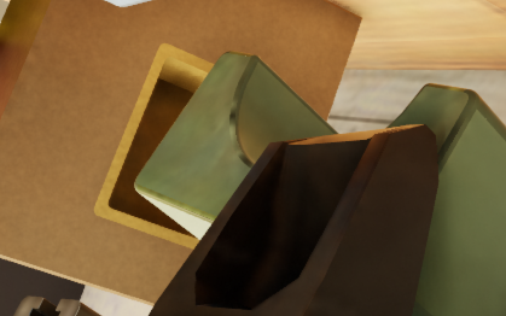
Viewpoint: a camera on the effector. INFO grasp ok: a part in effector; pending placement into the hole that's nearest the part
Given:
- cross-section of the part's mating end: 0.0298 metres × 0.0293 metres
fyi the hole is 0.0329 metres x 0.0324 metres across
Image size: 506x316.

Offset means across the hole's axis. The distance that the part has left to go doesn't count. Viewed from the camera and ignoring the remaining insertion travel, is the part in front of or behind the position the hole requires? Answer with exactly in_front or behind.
in_front
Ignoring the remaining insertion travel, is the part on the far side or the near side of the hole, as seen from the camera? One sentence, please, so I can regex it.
It is on the near side.
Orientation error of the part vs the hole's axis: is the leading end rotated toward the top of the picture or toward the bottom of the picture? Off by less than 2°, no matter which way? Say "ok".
Up
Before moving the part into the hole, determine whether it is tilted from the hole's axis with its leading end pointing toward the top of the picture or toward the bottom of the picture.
Up
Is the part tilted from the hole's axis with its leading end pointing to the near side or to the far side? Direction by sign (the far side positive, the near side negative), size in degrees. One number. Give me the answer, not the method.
-12
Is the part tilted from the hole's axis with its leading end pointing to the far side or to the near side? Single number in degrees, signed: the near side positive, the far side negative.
12
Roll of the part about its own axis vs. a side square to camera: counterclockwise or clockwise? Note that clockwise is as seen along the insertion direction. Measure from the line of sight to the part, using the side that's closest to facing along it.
Clockwise
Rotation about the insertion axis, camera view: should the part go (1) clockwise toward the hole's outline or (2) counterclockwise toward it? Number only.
2
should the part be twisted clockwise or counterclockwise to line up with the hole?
counterclockwise
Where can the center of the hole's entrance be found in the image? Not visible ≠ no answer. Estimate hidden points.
(207, 157)
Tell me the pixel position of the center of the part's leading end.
(231, 161)
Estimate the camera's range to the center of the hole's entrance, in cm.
20.8 cm
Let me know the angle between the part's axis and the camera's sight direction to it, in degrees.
36°
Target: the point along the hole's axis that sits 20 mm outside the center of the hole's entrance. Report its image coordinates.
(247, 163)
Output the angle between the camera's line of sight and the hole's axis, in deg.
22°
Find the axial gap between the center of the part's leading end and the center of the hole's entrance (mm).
28.6 mm
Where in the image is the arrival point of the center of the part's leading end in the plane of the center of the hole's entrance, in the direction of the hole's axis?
(176, 153)
